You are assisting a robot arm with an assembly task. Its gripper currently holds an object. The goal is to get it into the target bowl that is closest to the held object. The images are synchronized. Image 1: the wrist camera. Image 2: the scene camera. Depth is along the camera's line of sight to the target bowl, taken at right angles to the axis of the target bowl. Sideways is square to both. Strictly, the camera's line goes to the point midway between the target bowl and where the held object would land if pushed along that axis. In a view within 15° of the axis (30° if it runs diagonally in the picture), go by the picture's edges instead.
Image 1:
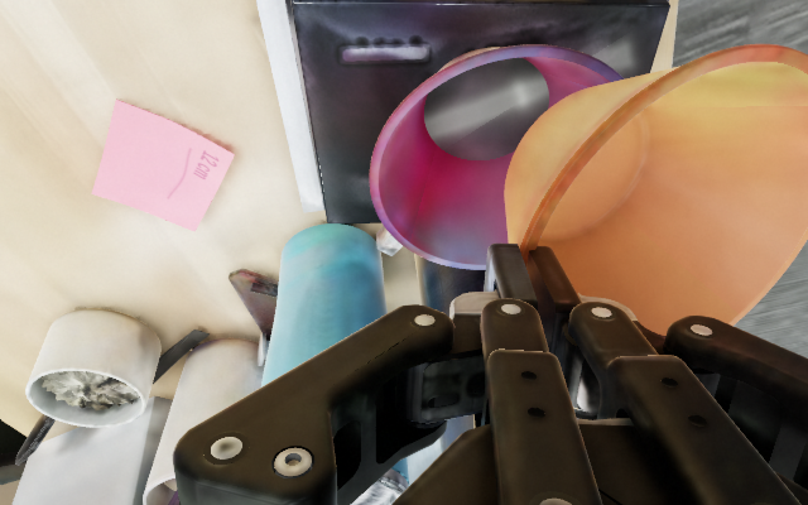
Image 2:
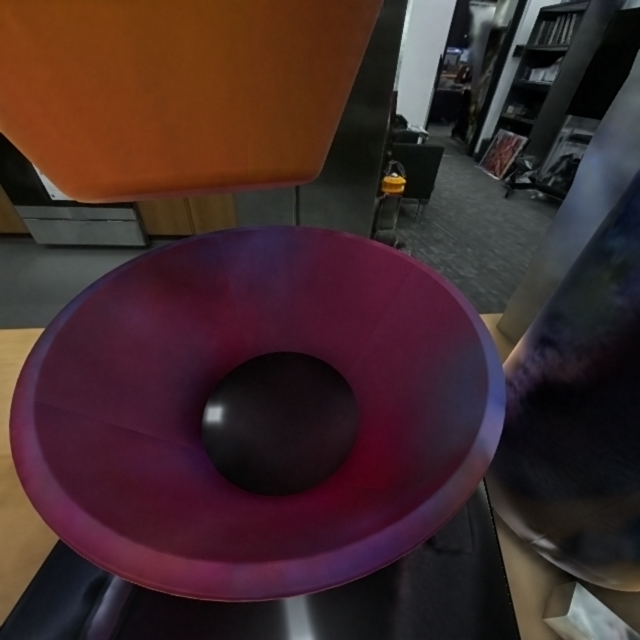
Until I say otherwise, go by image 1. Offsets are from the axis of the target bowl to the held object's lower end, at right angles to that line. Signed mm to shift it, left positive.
27 mm

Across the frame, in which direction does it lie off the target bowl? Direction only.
right

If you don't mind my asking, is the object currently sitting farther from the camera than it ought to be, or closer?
closer

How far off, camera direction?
14 mm too close to the camera.

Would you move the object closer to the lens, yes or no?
No

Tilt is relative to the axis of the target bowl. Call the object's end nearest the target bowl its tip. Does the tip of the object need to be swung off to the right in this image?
Yes.

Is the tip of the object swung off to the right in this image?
No.

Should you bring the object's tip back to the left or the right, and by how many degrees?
The right, 20°

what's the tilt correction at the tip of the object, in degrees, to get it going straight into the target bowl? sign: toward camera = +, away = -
+2°

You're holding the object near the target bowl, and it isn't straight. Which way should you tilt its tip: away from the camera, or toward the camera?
toward

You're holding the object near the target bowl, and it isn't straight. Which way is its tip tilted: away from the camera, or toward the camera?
away
